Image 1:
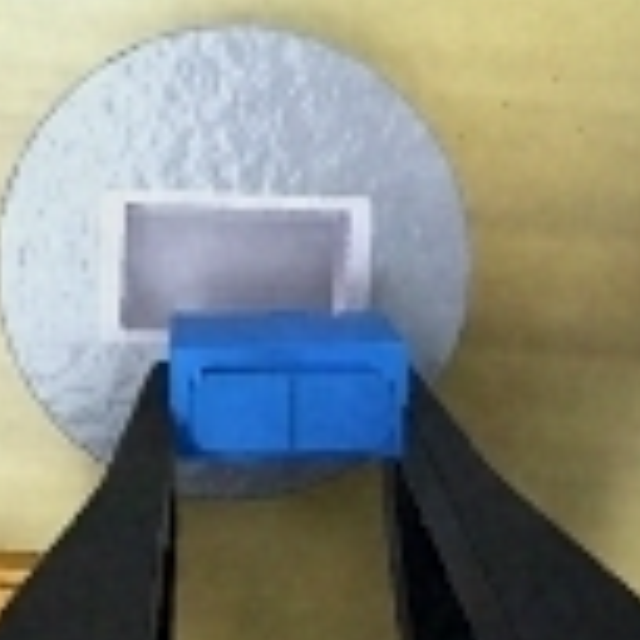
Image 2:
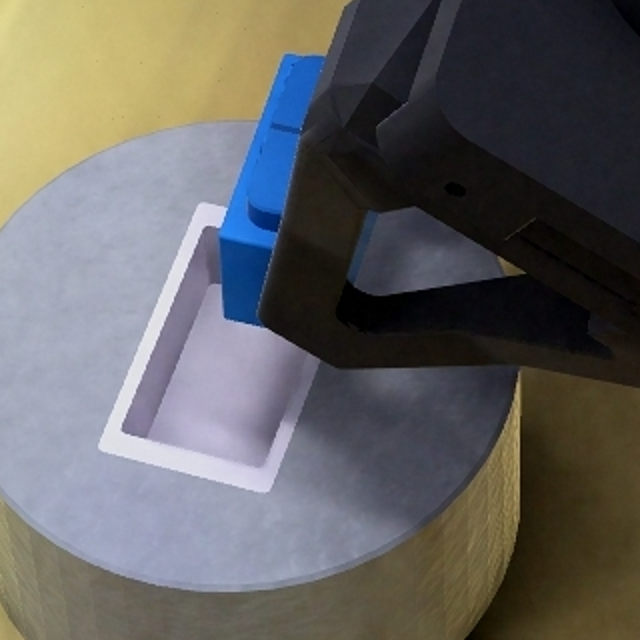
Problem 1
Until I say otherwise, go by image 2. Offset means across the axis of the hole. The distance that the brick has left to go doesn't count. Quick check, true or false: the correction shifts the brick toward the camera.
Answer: True

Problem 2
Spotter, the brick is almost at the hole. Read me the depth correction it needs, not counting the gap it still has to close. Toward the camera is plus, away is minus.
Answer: +1.8 mm

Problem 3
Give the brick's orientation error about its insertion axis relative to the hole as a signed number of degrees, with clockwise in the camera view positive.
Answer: -2°

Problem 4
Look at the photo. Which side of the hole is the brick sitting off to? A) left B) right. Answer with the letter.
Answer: B
